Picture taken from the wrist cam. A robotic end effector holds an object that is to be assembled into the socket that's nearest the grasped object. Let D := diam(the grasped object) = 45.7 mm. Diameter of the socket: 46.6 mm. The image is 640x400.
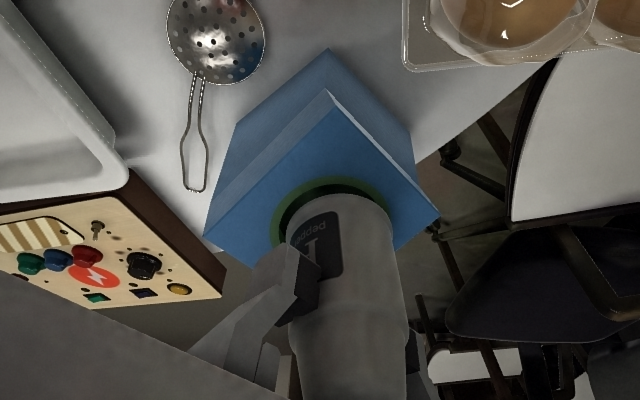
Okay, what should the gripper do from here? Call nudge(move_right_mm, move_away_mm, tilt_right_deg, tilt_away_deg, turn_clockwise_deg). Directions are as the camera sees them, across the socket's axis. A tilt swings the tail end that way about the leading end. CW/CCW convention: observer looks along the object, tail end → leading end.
nudge(-2.6, -0.2, 8, -4, 0)
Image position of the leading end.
x=339, y=236
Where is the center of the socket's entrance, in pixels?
x=331, y=230
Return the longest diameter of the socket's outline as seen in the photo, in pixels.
105 px
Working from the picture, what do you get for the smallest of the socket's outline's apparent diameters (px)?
85 px
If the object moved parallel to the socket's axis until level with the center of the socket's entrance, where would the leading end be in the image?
x=336, y=229
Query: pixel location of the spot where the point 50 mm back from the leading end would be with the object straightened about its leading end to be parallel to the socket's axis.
x=367, y=327
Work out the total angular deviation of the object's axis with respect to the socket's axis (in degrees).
9 deg
